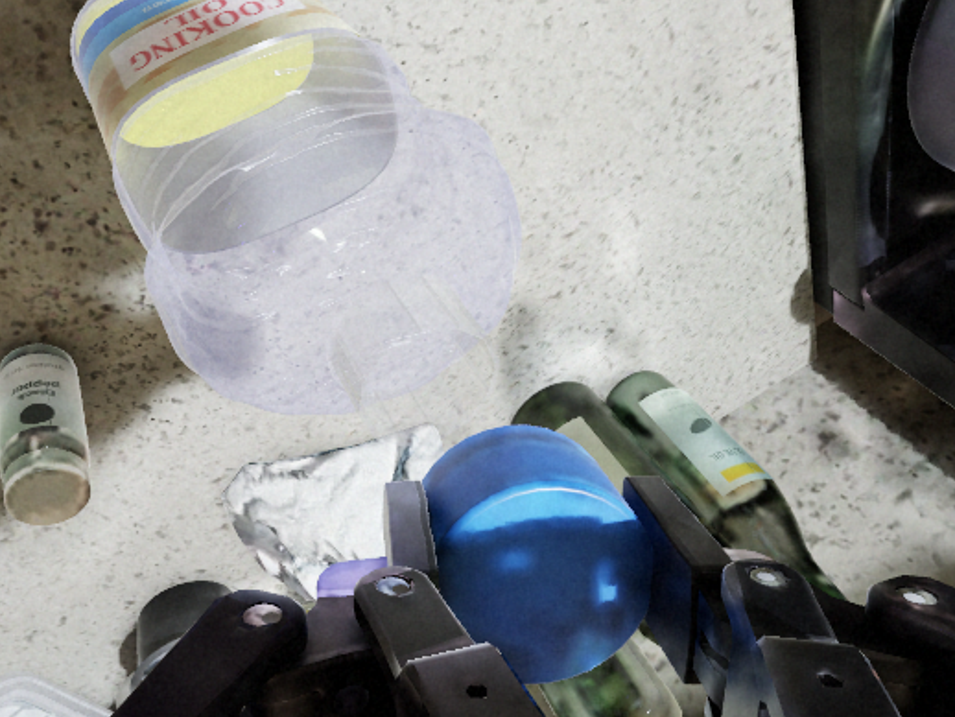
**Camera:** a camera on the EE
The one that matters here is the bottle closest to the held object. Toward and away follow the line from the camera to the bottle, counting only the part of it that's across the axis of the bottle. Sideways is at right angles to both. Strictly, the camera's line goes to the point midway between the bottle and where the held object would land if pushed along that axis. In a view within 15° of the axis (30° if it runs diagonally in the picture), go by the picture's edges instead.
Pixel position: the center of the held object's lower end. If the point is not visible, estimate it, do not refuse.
(509, 515)

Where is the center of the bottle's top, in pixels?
(430, 388)

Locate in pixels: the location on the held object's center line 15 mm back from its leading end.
(526, 555)

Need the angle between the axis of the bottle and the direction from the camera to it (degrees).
46

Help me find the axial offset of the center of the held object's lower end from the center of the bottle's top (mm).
37.6

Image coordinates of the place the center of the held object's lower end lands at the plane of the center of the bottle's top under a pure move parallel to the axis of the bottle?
(436, 403)

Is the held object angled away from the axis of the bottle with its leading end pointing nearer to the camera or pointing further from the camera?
further

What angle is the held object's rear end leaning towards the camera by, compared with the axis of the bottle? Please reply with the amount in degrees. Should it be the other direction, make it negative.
+25

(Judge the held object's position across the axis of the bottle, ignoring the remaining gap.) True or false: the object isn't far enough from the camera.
False

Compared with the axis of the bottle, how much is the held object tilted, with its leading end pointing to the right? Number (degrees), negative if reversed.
+5

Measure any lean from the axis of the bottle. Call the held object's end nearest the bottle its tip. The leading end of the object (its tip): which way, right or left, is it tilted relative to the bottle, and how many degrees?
Right, 5°
